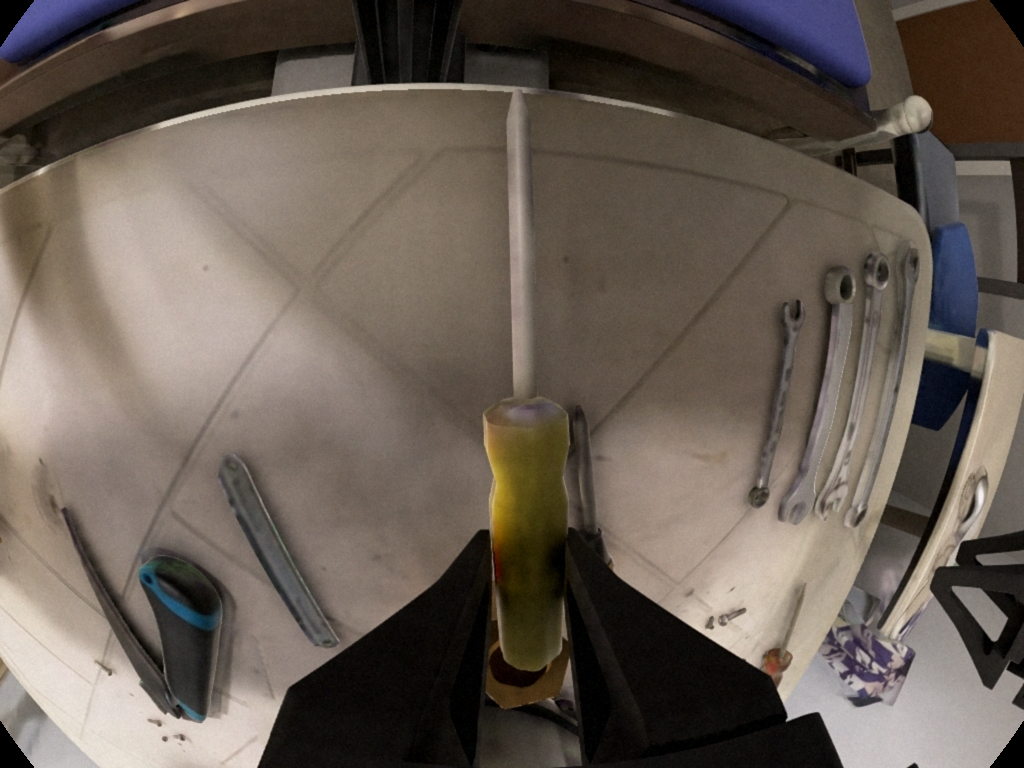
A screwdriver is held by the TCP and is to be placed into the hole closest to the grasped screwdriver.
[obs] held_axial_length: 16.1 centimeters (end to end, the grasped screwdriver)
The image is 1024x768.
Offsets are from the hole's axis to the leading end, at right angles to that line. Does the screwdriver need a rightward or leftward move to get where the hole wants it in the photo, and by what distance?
Leftward, 4 mm
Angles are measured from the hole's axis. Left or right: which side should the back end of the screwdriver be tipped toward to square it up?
Right
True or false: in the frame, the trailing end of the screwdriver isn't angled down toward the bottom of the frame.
True
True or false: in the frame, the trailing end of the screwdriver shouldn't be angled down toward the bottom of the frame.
False
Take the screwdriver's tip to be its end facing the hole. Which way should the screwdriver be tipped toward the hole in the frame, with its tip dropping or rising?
rising
